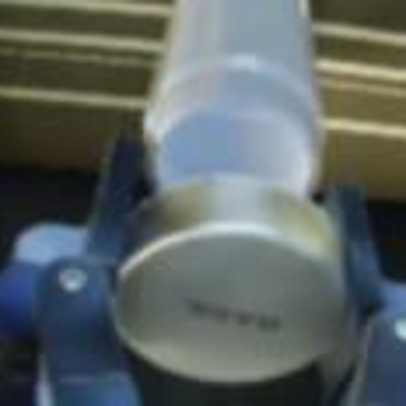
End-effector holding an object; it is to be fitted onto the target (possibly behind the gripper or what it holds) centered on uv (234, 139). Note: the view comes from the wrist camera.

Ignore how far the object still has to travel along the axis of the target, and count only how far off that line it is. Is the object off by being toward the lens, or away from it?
Away from the lens, 3.1 mm.

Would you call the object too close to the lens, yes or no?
No
